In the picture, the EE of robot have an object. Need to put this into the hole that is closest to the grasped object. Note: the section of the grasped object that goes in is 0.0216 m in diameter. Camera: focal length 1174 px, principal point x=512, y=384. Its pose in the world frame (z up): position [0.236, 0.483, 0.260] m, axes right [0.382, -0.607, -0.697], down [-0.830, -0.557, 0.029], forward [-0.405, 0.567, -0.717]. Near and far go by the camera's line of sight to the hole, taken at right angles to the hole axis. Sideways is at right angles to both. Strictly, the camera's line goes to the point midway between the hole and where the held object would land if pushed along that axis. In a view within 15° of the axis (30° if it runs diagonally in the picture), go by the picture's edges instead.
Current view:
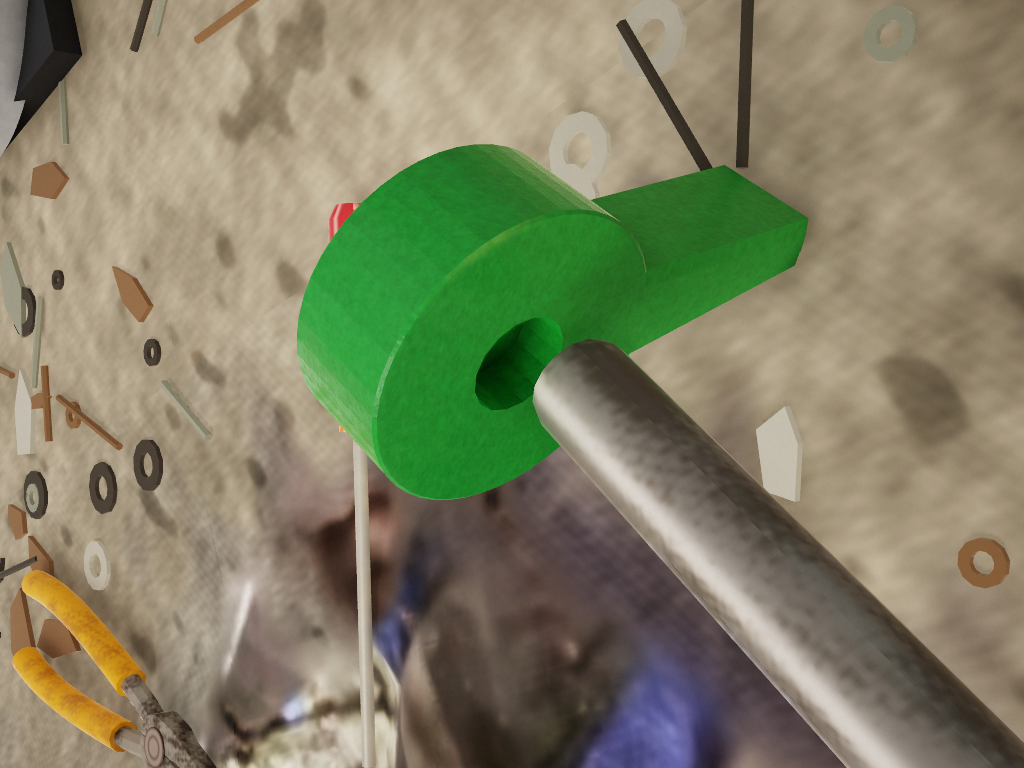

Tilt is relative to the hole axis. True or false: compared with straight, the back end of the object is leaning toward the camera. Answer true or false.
true
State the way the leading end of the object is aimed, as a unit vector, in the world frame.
[0.04, 1.00, -0.09]
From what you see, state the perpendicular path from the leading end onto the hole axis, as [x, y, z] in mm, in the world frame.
[-5.3, 0.0, 0.9]
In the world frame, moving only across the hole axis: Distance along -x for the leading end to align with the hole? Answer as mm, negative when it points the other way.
5
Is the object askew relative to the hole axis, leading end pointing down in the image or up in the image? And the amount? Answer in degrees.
4° up
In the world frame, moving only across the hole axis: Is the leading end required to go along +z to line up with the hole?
yes
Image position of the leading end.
x=574, y=379
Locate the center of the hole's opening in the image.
x=519, y=364
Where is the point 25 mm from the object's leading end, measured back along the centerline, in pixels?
x=649, y=457
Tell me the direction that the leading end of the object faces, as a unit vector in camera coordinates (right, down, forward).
[-0.53, -0.59, 0.61]
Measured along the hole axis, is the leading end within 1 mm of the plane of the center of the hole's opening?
no
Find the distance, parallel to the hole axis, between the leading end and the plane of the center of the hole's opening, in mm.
14 mm
